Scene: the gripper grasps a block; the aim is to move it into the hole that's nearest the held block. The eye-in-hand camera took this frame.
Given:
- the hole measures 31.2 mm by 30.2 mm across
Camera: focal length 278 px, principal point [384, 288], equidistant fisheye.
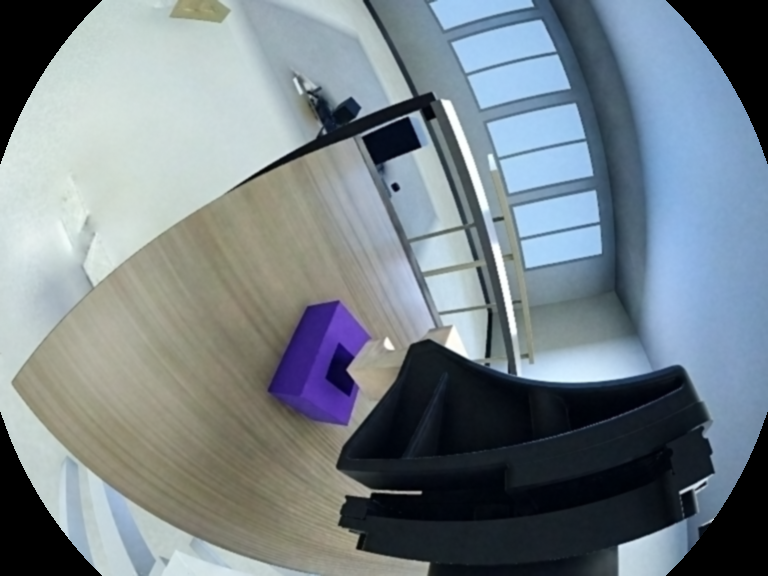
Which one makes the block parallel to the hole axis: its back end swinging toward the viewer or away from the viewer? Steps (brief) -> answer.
If it were straight, the block would be seen about 56° from end-on
It's seen about 48° from end-on
Its back end leans 56 - 48 = 8° toward the viewer, so its leading end points away from the viewer
=> away
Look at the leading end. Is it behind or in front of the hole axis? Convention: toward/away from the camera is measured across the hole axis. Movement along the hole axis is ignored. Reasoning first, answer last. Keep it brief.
Leading end at [368, 370], hole at [344, 370]
Gap along the axis ≈ 27.3 mm
Pushed straight in, it lands at [336, 370]
Its miss has a component of 8.2 px toward the viewer
Scale that way ≈ 0.89 px/mm
Offset = 8.2 / 0.89 = 9.2 mm
=> in front
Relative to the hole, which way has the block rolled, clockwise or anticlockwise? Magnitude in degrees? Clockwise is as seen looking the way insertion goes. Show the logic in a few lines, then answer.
Across its leading end, its midline runs from [357, 353] to [379, 385]
Matched to the hole, that would run from [354, 359] to [381, 380]
So it's rolled about 17° clockwise
=> 17° clockwise
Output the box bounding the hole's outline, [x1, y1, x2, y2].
[324, 341, 360, 397]
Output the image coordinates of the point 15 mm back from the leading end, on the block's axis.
[386, 369]
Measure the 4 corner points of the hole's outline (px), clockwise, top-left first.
[338, 341], [360, 363], [349, 397], [324, 378]
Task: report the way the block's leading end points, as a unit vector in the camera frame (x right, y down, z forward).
[-0.78, 0.21, 0.59]
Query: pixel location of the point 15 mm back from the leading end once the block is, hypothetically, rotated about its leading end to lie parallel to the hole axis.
[388, 370]
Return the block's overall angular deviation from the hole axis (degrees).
8
